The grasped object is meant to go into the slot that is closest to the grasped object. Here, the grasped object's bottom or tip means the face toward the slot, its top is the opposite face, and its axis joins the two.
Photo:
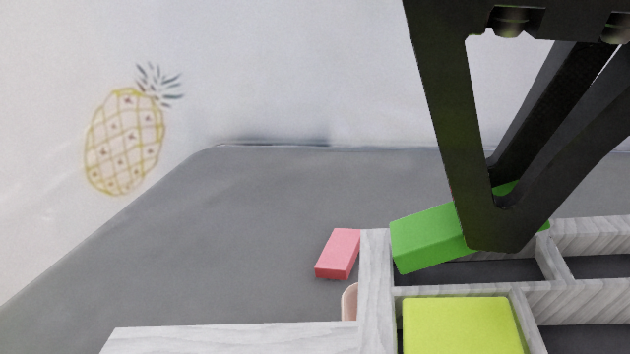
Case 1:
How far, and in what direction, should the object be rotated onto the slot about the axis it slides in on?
1.7 degrees clockwise

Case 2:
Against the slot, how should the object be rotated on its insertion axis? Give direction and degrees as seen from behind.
Clockwise 1.7°

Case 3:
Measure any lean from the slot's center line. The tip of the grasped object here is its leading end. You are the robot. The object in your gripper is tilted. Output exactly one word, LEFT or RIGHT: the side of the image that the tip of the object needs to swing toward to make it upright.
LEFT
